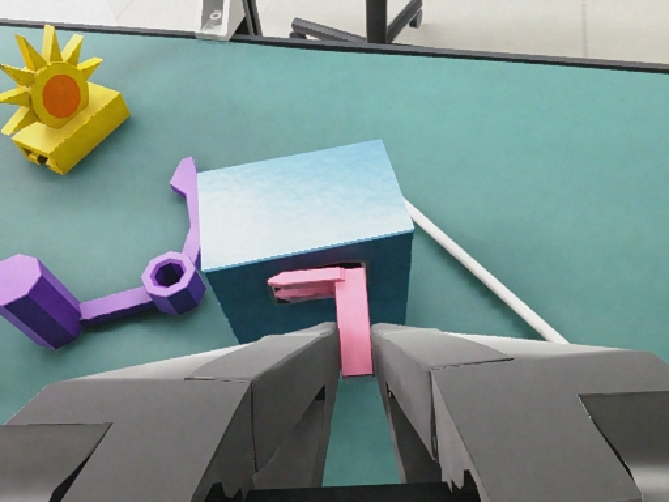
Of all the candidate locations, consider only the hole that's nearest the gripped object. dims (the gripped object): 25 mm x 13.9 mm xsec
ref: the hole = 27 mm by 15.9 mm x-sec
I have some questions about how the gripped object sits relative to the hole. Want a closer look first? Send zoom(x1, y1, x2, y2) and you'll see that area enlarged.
zoom(220, 170, 440, 390)
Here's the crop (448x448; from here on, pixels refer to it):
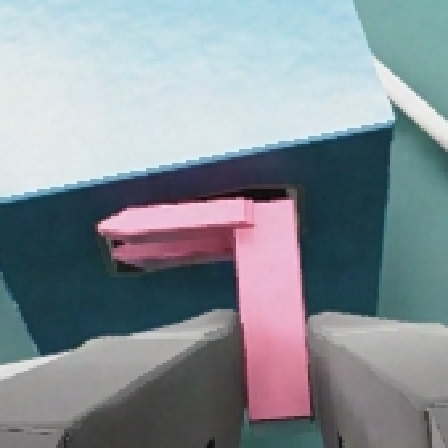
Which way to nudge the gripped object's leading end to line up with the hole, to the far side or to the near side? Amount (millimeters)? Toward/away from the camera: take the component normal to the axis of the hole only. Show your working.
Leading end at x=200, y=222, hole at x=203, y=230
Gap along the axis ≈ 4.1 mm
Pushed straight in, it lands at x=194, y=196
Its miss has a component of 34.6 px to the near side
Scale that way ≈ 4.07 px/mm
Offset = 34.6 / 4.07 = 8.5 mm
Final answer: 8.5 mm to the far side
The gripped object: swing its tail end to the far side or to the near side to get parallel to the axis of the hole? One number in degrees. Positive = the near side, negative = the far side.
12
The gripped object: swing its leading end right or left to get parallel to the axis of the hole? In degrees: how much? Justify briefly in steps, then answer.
Leading end at x=200, y=222
10 mm back along its center line: x=204, y=295
If it were straight, that would be at x=213, y=287
The difference has a component of 11.0 px left
At about 7.85 px/mm, that's 11.0 / 7.85 = 1.4 mm
Its tail end leans asin(1.4 / 10) = 8° that way, so its leading end points right
Final answer: 8° left
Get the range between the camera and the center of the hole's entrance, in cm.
14.9 cm
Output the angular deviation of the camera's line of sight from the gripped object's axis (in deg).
69
